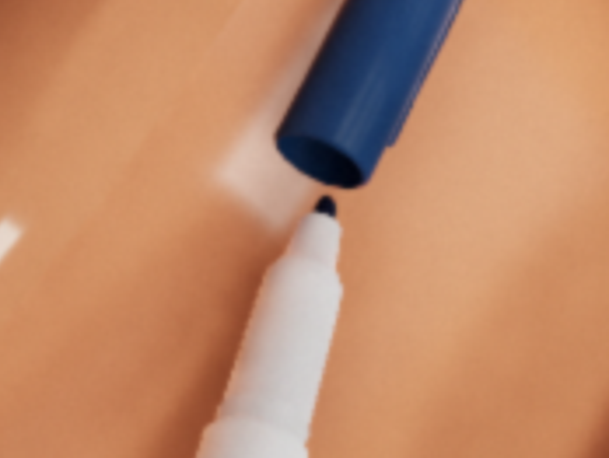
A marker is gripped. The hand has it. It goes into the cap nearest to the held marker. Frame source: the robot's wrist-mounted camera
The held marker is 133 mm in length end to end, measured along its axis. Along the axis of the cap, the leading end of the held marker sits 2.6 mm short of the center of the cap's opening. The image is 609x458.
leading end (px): (328, 197)
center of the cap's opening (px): (320, 161)
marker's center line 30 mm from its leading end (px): (262, 424)
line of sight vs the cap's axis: 66°
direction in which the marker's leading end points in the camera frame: [0.13, -0.72, 0.68]
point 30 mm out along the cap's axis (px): (192, 413)
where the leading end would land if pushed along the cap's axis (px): (338, 177)
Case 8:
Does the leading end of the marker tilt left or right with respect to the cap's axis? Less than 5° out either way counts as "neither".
left
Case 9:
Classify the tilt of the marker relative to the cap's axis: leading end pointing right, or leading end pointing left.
left
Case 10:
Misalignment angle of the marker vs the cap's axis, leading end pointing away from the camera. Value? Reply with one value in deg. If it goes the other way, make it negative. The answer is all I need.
+21
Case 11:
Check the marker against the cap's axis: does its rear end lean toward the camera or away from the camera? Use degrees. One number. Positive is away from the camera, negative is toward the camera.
-21
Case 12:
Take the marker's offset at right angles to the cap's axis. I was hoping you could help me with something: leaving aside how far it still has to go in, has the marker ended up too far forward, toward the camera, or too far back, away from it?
back
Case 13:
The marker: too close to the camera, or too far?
Too far
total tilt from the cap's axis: 22°
